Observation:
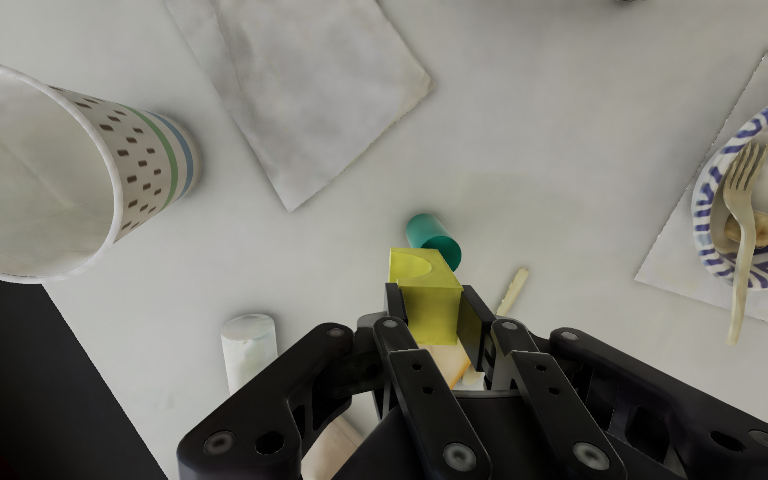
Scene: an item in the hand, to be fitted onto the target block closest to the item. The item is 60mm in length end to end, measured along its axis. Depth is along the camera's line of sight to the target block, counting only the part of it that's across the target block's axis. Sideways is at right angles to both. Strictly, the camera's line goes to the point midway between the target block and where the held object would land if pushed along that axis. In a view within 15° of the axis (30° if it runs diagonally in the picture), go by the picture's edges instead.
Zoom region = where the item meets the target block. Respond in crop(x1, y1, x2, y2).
crop(340, 220, 500, 380)
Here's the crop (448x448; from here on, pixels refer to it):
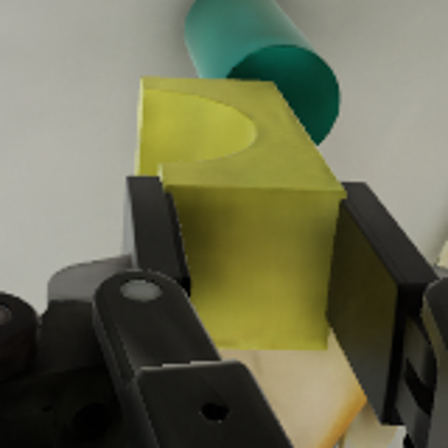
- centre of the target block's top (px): [279, 105]
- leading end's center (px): [202, 140]
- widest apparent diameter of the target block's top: 127 px
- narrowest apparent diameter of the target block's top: 115 px
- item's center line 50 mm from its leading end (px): [238, 242]
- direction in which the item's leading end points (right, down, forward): [-0.05, -0.27, 0.96]
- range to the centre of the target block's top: 22.1 cm
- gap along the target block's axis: 3.6 mm
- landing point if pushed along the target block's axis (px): [199, 134]
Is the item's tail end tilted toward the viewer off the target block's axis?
yes
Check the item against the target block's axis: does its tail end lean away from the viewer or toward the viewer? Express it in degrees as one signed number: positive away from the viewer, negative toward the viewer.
-3
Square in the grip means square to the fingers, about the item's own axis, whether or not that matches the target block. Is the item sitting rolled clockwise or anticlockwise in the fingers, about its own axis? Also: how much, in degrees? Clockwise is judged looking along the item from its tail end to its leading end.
0°
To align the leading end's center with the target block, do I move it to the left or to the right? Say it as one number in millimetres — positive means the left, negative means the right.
-19.0
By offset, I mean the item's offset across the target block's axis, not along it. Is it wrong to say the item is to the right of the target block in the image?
Yes
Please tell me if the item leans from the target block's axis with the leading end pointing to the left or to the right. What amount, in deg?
0°
